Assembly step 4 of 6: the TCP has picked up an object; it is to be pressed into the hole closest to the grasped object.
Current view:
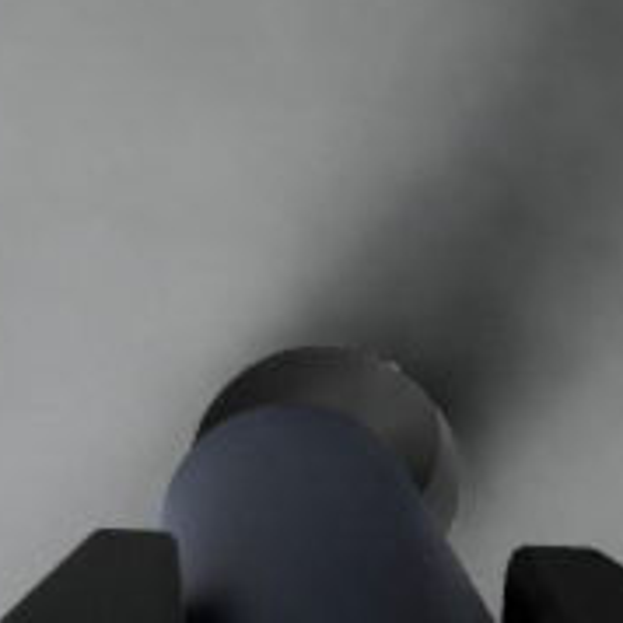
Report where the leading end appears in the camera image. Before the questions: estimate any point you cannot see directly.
[290, 531]
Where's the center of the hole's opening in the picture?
[323, 479]
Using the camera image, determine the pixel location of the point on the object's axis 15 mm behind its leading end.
[313, 599]
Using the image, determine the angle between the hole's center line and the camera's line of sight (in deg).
14°
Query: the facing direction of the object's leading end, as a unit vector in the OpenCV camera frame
[0.02, 0.00, 1.00]
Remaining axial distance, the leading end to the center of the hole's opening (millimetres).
Can't tell exactly from nearly end-on: about 0 to 8 mm. A look from the side would help.
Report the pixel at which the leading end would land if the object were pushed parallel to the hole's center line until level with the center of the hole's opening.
[289, 510]
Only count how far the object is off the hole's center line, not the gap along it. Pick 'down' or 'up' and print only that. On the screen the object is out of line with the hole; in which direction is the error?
down
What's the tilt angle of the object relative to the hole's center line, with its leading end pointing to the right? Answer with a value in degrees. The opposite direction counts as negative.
-4
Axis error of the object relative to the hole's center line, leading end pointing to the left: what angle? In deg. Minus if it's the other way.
4
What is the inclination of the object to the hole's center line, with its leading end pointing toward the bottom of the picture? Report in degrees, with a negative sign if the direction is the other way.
1
